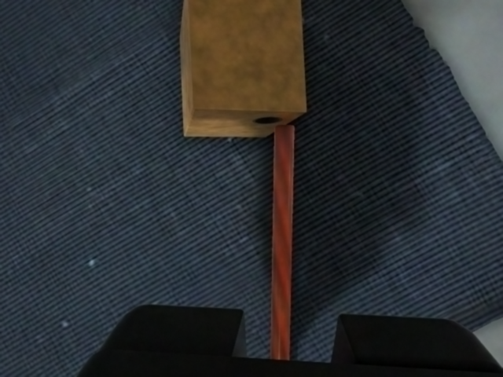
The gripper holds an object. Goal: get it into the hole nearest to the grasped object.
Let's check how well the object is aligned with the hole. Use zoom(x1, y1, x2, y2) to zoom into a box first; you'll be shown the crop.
zoom(220, 90, 320, 190)
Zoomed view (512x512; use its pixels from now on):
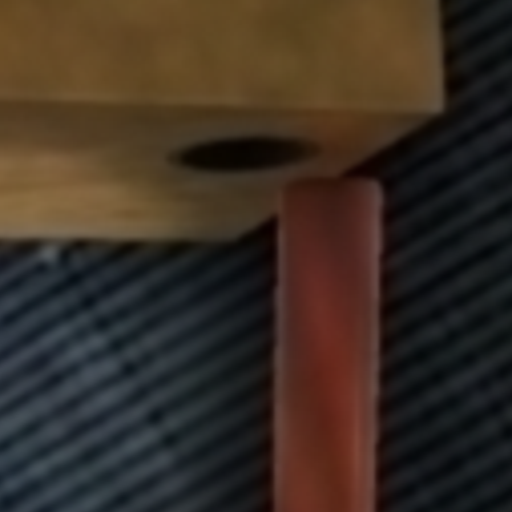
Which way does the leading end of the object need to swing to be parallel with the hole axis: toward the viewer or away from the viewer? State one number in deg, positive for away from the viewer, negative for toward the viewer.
5
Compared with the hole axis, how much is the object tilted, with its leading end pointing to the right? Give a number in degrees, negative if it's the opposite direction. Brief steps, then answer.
Leading end at [330, 183]
10 mm back along its center line: [327, 306]
If it were straight, that would be at [336, 305]
The difference has a component of 8.4 px to the left
At about 12.29 px/mm, that's 8.4 / 12.29 = 0.7 mm
Its back end leans asin(0.7 / 10) = 4° that way, so its leading end points to the right
Answer: 4
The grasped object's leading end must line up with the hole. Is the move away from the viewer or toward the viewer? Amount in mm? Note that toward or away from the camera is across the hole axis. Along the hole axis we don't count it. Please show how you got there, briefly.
Leading end at [330, 183], hole at [243, 155]
Gap along the axis ≈ 2.7 mm
Pushed straight in, it lands at [328, 151]
Its miss has a component of 1.9 px away from the viewer
Scale that way ≈ 2.92 px/mm
Offset = 1.9 / 2.92 = 0.7 mm
Answer: 0.7 mm toward
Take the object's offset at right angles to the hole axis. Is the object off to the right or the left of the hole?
It's off to the right.
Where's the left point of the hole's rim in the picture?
[178, 159]
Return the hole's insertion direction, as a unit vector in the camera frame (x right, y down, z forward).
[-0.05, -1.00, 0.03]
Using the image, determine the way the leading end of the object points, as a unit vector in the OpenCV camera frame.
[0.01, -1.00, -0.06]
